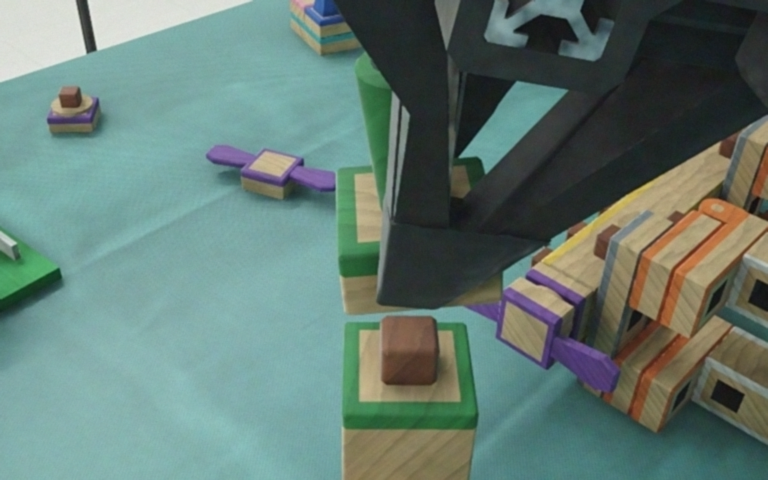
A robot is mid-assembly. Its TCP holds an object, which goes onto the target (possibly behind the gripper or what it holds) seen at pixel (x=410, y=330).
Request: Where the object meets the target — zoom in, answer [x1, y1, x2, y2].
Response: [260, 210, 490, 440]
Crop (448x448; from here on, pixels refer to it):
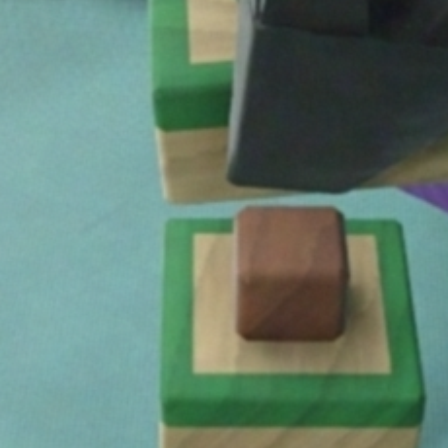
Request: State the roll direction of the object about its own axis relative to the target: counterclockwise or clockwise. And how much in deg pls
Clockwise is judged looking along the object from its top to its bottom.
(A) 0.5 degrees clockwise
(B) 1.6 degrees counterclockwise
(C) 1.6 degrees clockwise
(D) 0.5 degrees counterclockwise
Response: B
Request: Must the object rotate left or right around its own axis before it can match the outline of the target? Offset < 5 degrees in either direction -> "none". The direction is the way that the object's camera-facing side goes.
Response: none
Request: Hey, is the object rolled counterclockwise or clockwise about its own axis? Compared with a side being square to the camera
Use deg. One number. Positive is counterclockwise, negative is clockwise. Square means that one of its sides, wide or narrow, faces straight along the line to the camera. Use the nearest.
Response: 2.9
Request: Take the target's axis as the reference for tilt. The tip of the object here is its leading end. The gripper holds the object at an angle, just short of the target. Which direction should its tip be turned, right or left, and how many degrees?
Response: Left, 5.3 degrees
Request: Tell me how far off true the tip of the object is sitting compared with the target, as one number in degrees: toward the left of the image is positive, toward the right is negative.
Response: -5.3°
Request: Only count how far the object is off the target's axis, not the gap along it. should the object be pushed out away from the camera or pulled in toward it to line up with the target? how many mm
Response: pushed out away from the camera, 4.3 mm
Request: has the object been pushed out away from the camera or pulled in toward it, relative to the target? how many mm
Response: pulled in toward the camera, 4.3 mm
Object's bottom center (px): (306, 102)
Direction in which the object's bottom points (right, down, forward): [0.07, 0.79, 0.62]
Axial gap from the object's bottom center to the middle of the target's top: 2.43 cm
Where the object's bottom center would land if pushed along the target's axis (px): (296, 261)
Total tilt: 5.3 degrees
